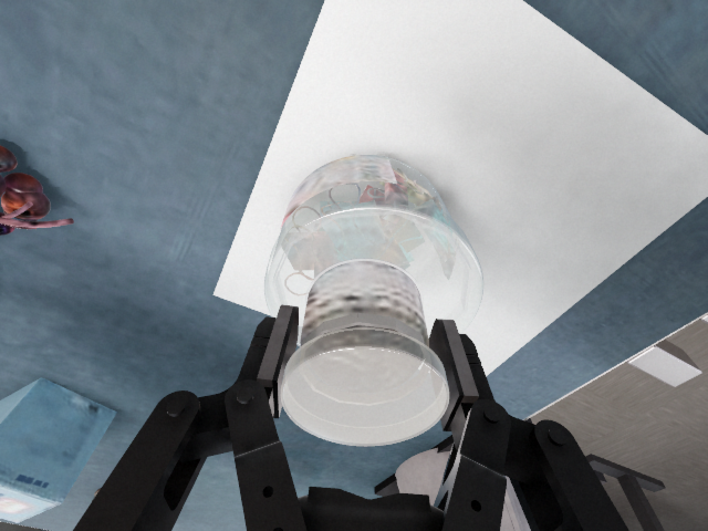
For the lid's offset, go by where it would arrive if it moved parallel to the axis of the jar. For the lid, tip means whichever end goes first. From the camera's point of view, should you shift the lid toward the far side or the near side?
The far side
